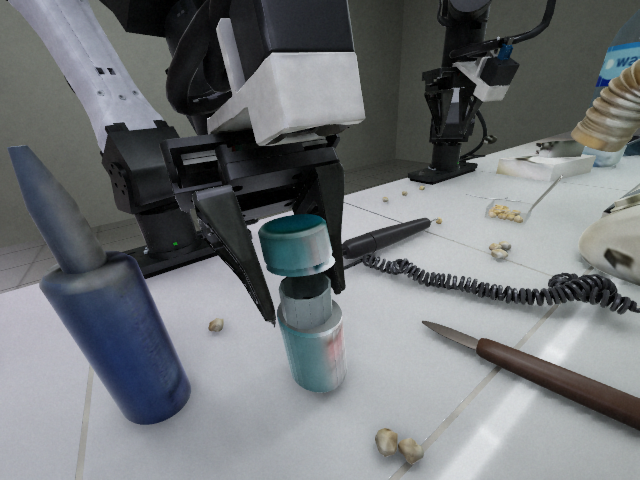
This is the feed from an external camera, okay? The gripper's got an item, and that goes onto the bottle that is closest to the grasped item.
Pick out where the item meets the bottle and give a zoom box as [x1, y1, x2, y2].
[230, 190, 350, 310]
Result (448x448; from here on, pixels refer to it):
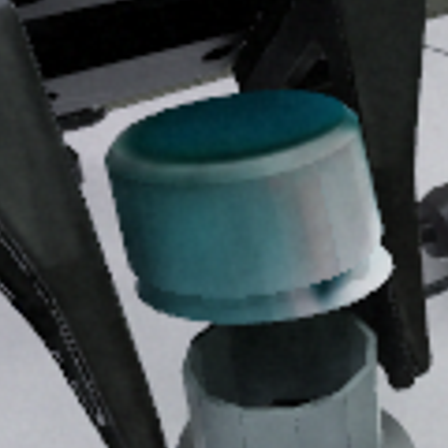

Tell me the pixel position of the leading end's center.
[261, 269]

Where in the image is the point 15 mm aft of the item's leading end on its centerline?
[246, 178]

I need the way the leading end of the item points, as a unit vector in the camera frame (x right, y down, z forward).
[0.13, 0.95, 0.30]

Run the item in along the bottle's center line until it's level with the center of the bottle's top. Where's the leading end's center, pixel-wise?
[269, 337]

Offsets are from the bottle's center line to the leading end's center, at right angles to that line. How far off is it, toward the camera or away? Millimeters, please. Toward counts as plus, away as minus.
-4 mm

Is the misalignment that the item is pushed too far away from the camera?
Yes

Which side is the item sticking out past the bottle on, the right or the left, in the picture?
left

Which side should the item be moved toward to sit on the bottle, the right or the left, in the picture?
right

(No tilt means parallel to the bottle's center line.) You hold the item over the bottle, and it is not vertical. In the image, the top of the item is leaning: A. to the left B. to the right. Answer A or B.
A

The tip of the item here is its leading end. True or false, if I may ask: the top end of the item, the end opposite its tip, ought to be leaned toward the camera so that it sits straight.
True

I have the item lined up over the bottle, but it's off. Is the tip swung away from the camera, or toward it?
Toward the camera.
